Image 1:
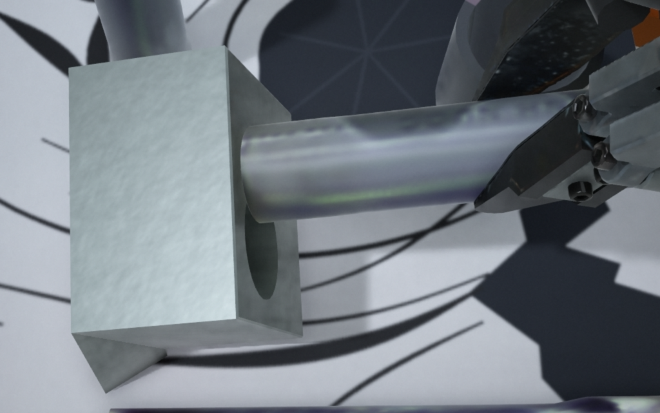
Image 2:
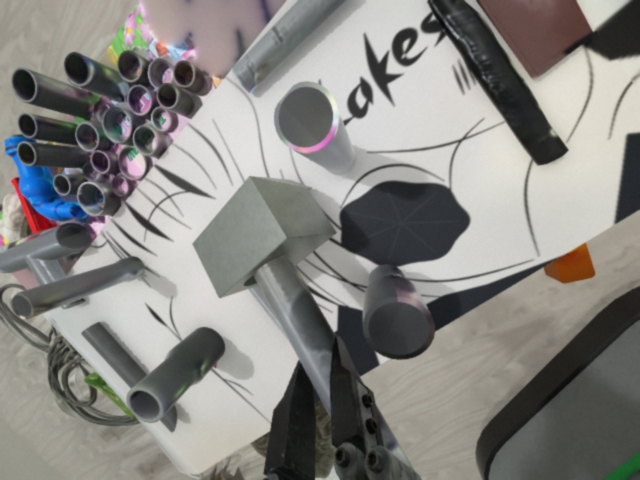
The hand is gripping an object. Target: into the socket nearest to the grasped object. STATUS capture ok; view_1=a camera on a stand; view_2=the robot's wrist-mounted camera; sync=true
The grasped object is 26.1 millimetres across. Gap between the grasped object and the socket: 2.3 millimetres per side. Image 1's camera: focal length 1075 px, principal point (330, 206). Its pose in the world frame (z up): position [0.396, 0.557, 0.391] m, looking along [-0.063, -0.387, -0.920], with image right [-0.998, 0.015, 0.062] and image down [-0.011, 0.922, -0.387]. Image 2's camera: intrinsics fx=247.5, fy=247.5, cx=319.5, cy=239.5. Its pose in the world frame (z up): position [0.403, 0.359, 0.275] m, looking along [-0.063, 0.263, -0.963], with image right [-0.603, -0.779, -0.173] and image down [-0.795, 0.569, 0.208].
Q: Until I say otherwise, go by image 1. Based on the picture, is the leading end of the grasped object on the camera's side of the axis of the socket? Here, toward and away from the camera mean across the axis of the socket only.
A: Yes
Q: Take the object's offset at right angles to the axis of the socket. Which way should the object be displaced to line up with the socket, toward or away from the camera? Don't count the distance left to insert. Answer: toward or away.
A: away
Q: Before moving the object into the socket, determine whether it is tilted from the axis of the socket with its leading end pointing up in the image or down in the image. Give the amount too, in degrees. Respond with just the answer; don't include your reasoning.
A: Up, 1°
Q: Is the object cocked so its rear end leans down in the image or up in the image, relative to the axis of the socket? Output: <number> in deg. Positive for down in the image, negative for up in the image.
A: 1
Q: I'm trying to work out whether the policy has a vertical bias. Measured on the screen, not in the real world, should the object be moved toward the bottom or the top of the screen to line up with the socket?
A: Bottom
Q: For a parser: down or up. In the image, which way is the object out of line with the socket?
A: up
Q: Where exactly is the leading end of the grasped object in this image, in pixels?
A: (254, 174)
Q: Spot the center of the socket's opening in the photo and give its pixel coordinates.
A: (262, 243)
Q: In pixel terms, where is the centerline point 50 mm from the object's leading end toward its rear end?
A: (439, 155)
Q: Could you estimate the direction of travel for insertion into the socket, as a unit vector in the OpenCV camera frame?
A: [-0.97, 0.10, 0.21]
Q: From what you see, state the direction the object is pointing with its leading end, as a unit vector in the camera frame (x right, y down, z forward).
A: [-0.97, 0.09, 0.21]
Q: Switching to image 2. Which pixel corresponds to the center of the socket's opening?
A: (263, 274)
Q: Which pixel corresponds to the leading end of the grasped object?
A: (271, 265)
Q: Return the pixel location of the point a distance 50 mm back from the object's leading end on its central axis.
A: (310, 334)
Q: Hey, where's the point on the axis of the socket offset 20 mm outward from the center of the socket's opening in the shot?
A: (277, 299)
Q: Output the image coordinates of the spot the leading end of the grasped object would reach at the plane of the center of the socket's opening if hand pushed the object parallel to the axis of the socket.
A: (271, 264)
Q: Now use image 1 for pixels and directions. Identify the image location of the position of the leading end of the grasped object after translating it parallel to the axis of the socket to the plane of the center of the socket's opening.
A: (250, 175)
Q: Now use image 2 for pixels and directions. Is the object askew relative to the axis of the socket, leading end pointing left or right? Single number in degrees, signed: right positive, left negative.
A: 0
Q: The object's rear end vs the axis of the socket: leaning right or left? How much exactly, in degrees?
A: 0°
